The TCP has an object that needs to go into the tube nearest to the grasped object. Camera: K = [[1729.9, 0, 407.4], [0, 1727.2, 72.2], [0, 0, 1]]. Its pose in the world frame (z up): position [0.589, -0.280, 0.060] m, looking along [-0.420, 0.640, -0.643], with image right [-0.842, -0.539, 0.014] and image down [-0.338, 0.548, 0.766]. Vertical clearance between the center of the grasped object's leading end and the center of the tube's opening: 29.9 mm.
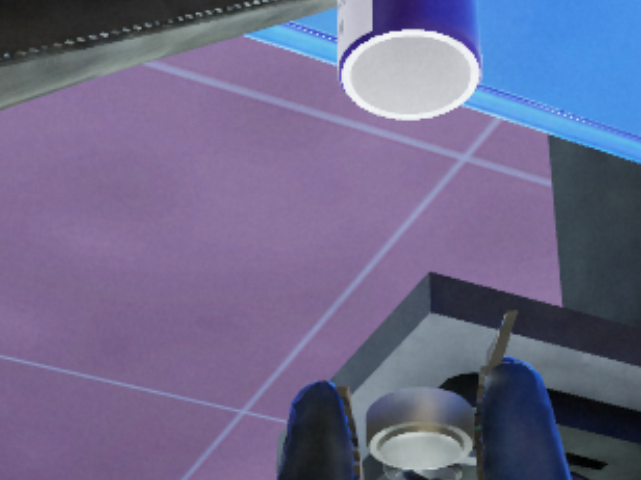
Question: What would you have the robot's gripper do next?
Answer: Shift the object 6.6 mm closer to the camera. Then guide it straight in.
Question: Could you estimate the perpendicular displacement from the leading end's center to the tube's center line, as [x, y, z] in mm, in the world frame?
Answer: [3.8, -5.4, 0.0]
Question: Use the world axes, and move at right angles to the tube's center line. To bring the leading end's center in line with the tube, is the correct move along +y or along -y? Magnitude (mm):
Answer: 5.4 mm -y
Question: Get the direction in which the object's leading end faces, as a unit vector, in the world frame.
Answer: [0.01, -0.01, -1.00]
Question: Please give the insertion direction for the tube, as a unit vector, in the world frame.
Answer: [0.00, 0.00, -1.00]
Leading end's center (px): (420, 412)
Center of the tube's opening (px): (410, 75)
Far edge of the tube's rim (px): (411, 113)
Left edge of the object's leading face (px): (365, 413)
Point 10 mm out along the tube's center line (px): (412, 165)
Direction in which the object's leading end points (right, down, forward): [-0.02, -0.77, 0.64]
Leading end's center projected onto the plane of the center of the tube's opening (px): (414, 121)
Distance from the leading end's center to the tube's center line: 6.6 mm
